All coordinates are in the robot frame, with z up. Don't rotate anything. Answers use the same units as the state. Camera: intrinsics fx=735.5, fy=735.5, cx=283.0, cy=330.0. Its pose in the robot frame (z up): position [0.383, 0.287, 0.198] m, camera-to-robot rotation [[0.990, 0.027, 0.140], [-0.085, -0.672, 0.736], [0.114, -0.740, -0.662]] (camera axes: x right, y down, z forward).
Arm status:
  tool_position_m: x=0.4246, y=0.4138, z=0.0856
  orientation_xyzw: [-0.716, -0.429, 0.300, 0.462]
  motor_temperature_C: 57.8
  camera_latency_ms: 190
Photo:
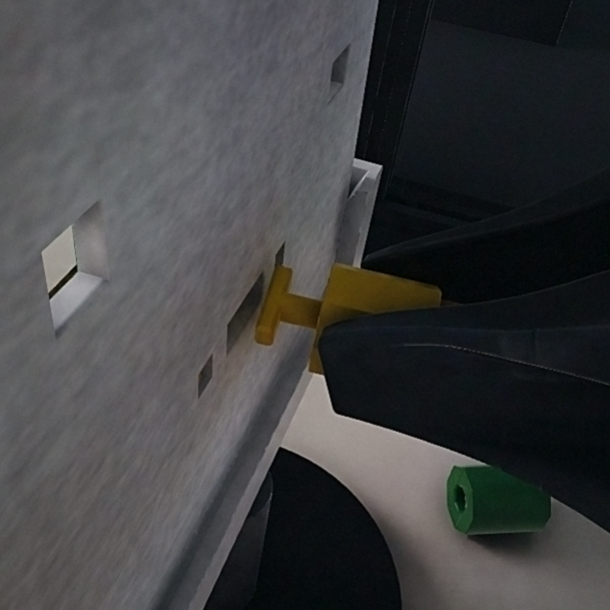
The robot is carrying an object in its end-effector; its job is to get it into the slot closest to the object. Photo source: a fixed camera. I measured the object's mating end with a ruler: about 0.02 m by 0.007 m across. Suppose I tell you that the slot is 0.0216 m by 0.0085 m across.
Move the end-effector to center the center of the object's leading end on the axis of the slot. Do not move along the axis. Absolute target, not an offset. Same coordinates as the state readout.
x=0.4226, y=0.4093, z=0.0854
